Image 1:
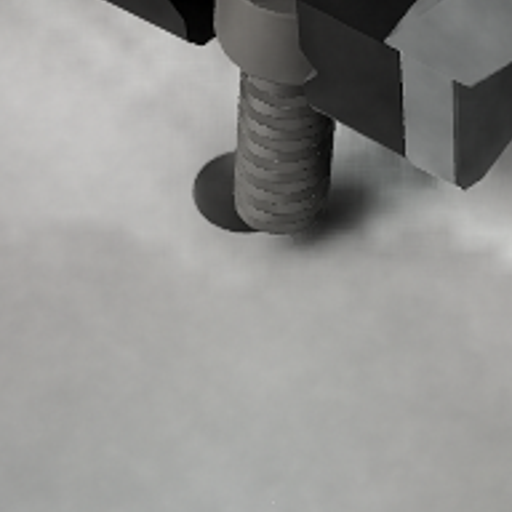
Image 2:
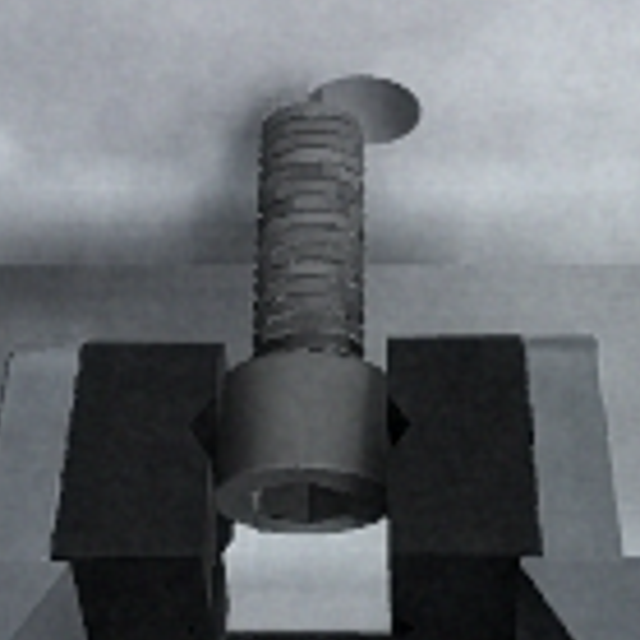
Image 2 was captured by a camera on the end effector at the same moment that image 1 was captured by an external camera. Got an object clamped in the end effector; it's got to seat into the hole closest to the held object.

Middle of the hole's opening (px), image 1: [246, 190]
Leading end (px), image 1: [280, 199]
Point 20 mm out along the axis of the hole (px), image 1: [245, 41]
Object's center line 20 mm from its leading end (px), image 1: [293, 34]
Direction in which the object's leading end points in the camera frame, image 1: [-0.12, 0.67, 0.73]
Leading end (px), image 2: [313, 130]
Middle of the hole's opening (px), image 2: [362, 113]
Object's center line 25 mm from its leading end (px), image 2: [305, 454]
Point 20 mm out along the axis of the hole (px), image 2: [359, 347]
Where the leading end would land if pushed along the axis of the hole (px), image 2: [313, 110]
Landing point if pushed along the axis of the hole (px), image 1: [280, 213]

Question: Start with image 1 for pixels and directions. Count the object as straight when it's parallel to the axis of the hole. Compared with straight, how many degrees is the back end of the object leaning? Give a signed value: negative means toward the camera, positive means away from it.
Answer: +5°

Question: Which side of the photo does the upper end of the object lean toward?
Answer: The right.

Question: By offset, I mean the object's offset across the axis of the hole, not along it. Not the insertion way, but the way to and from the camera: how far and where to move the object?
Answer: 2.5 mm farther from the camera

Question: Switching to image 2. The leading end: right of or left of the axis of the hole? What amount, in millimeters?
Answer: Left, 3.9 mm
